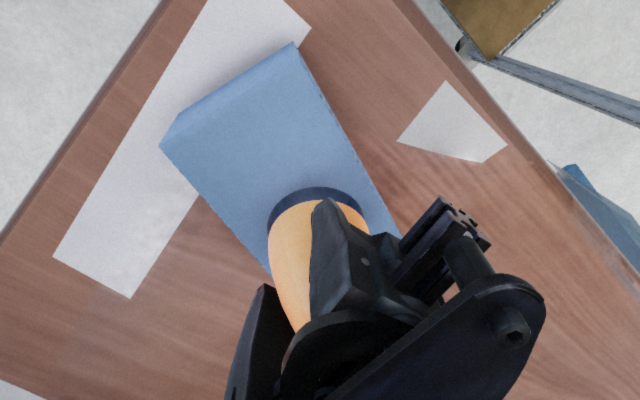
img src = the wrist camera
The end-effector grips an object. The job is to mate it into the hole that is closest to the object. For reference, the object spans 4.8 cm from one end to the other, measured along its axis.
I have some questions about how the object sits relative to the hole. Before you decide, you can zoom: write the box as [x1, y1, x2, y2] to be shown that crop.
[240, 140, 430, 330]
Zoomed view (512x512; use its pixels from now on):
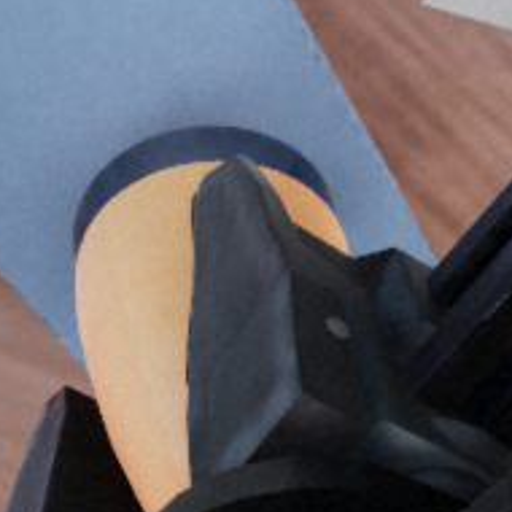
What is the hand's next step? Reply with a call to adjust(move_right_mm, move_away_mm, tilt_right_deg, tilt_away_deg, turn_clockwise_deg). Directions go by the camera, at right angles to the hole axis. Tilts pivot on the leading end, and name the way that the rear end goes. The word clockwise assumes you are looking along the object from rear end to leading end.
adjust(0.0, 3.7, 1, -1, 0)
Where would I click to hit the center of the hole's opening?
(206, 239)
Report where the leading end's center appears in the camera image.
(211, 270)
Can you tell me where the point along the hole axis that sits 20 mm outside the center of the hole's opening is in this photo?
(223, 325)
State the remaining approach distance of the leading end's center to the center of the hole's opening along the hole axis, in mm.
12.7 mm
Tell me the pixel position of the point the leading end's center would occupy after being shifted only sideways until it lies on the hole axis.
(216, 292)
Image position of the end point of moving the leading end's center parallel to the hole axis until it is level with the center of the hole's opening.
(201, 219)
